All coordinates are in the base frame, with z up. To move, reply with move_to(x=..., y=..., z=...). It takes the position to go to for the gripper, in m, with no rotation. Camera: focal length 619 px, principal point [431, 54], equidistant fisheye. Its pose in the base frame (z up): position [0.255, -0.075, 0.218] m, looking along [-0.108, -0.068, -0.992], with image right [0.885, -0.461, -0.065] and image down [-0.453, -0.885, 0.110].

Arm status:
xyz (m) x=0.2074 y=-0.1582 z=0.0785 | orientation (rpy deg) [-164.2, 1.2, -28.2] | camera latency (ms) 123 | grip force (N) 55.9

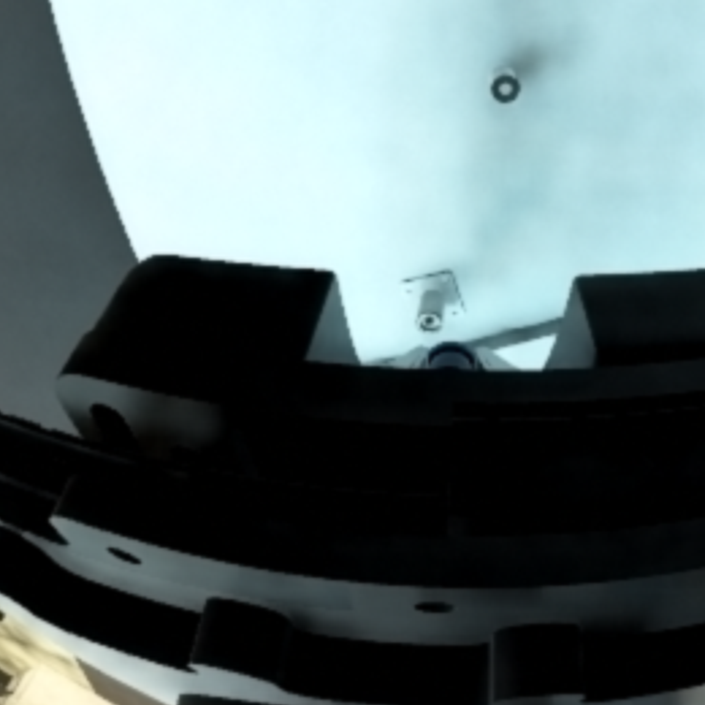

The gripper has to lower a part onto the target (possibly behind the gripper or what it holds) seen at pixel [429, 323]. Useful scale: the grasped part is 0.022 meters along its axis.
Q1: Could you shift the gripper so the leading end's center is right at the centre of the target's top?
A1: move_to(x=0.2011, y=-0.1545, z=0.0579)
